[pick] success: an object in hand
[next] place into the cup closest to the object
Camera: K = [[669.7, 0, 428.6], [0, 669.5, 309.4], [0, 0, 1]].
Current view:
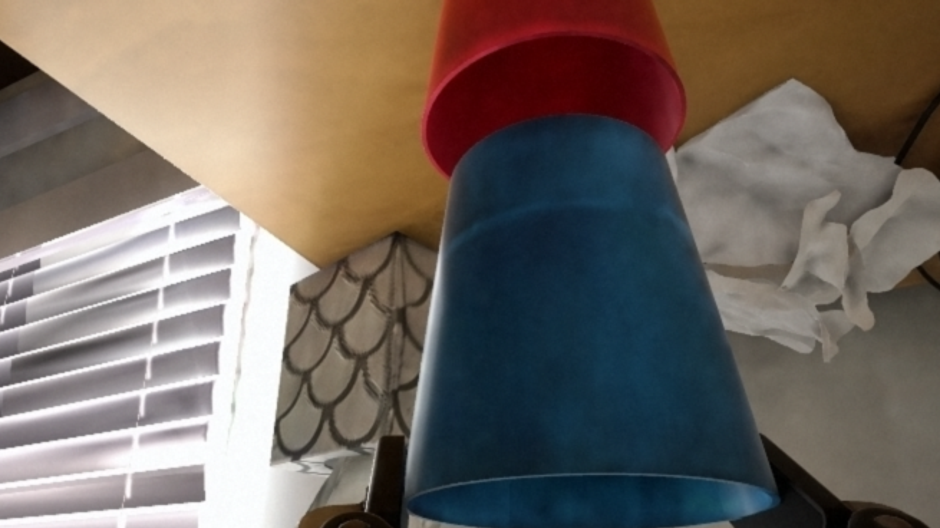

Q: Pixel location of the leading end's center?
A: [555, 185]
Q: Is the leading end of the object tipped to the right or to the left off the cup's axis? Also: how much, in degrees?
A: 0 degrees
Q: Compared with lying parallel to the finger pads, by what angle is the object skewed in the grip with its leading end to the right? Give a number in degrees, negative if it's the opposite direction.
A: +1
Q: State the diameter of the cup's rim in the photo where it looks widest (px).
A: 256 px
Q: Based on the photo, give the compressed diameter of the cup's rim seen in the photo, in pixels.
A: 164 px
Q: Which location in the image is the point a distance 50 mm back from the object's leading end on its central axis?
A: [569, 362]
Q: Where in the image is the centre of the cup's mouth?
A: [550, 133]
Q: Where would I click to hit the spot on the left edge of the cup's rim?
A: [428, 147]
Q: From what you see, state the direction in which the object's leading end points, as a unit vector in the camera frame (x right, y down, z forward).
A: [0.02, -0.90, 0.43]
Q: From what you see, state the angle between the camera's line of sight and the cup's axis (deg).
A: 51 degrees
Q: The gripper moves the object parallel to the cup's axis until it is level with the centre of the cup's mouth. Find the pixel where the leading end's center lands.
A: [550, 106]
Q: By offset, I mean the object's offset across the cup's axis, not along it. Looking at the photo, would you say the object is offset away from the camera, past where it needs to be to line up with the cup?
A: No
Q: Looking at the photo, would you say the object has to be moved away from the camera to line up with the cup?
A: Yes
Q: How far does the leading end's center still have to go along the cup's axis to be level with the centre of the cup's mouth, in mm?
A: 26.8 mm
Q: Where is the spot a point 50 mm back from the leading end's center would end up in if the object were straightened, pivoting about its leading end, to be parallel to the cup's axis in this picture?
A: [568, 362]
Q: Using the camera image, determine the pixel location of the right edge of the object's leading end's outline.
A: [667, 173]
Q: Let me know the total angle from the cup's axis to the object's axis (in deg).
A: 1 degree
